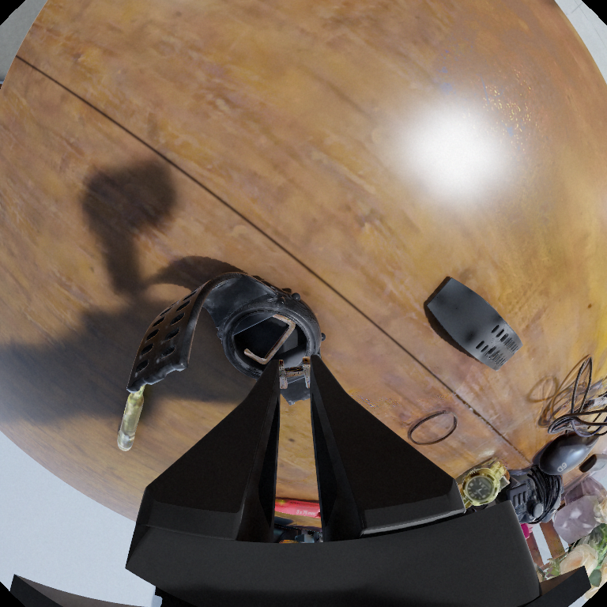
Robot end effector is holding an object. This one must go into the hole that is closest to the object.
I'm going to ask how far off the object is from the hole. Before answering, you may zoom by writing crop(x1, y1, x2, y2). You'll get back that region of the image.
crop(210, 240, 460, 490)
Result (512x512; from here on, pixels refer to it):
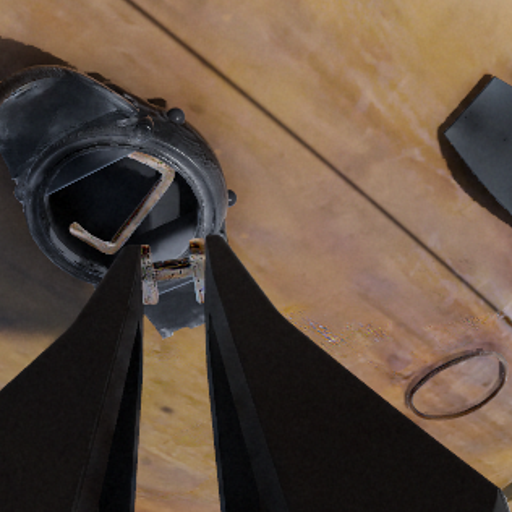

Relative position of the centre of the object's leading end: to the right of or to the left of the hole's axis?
right

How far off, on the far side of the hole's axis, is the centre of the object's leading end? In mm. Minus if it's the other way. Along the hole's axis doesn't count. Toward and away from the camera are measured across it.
-1.7
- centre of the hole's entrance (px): (120, 218)
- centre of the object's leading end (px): (173, 269)
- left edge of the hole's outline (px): (41, 208)
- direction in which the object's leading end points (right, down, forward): [-0.03, -0.35, 0.94]
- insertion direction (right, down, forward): [0.01, -0.47, 0.88]
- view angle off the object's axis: 34.3°
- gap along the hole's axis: 17.1 mm
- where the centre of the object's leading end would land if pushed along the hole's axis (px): (175, 218)
